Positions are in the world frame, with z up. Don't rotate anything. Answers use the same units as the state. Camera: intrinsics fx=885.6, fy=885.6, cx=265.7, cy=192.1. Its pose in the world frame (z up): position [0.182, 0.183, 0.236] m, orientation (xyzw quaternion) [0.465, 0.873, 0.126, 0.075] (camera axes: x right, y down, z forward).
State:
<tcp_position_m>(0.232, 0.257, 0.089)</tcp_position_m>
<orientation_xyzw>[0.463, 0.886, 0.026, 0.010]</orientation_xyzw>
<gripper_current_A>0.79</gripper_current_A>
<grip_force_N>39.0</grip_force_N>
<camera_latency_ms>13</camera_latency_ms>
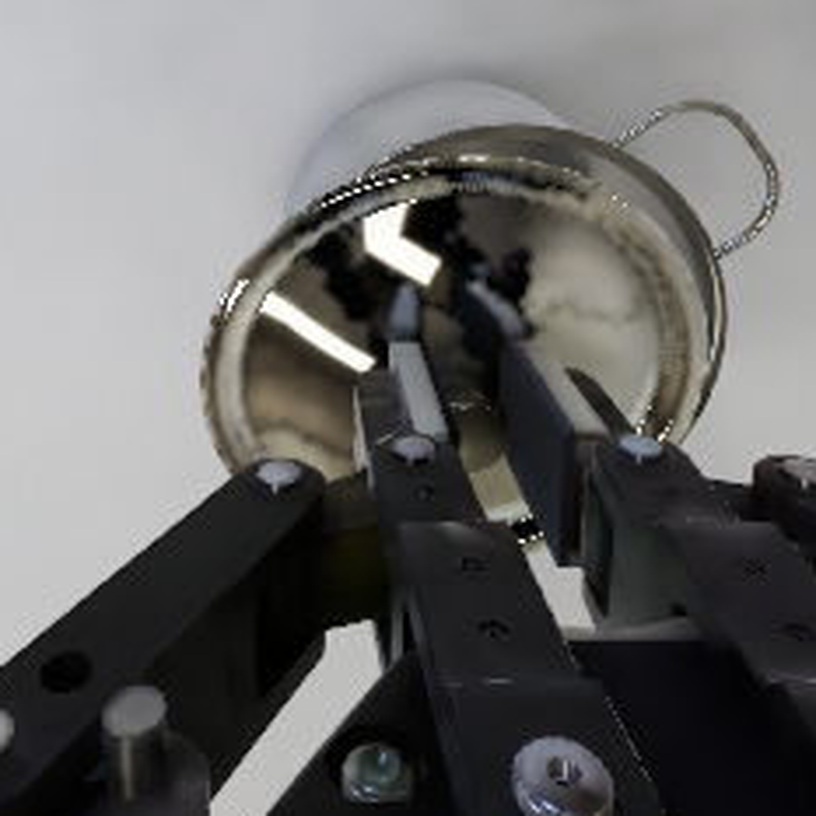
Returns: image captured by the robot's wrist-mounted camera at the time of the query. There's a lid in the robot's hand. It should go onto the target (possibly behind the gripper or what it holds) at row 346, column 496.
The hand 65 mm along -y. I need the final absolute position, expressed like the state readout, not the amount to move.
(0.232, 0.192, 0.089)
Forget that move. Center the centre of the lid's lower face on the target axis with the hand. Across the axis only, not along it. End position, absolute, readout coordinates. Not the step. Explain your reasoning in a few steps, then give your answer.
Now at (0.232, 0.257, 0.089)
Move by (-0.008, 0.009, 0.000)
x: 0.232 - 0.008 = 0.224
y: 0.257 + 0.009 = 0.266
z: 0.089 + 0.000 = 0.089
=> (0.224, 0.266, 0.089)
